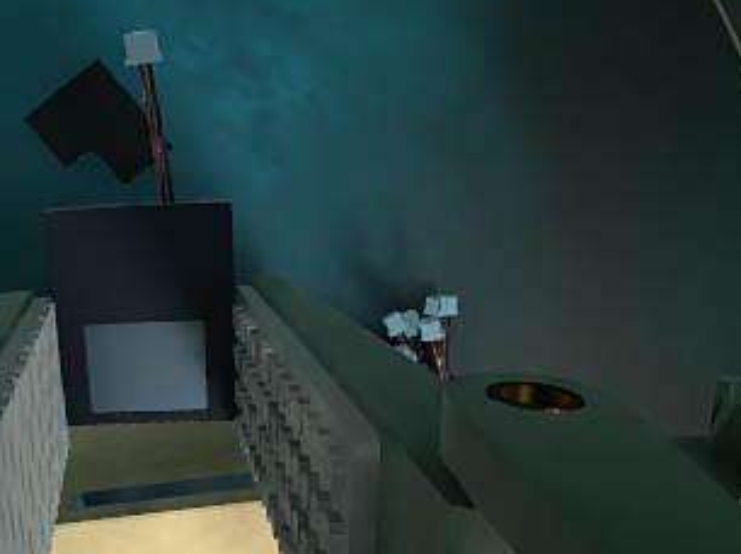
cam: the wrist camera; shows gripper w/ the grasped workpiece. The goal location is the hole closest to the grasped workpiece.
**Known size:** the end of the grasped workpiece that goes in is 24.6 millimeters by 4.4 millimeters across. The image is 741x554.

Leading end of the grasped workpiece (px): (150, 417)
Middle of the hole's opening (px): (163, 490)
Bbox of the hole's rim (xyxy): [76, 472, 250, 508]
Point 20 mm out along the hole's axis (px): (142, 362)
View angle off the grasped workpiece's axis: 69.3°
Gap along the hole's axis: 12 mm
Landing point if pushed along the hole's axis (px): (164, 497)
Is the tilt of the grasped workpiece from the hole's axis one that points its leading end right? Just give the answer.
No
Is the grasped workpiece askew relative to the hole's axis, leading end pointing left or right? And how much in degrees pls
Left, 5.7°
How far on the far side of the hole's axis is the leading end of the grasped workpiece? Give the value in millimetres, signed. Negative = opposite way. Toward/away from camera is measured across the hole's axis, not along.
-3
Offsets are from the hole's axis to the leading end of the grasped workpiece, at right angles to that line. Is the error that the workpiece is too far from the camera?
No
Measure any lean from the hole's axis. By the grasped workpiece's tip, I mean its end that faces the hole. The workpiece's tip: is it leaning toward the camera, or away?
away
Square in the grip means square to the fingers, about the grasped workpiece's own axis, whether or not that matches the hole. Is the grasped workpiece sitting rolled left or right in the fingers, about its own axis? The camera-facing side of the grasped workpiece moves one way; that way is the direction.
Left
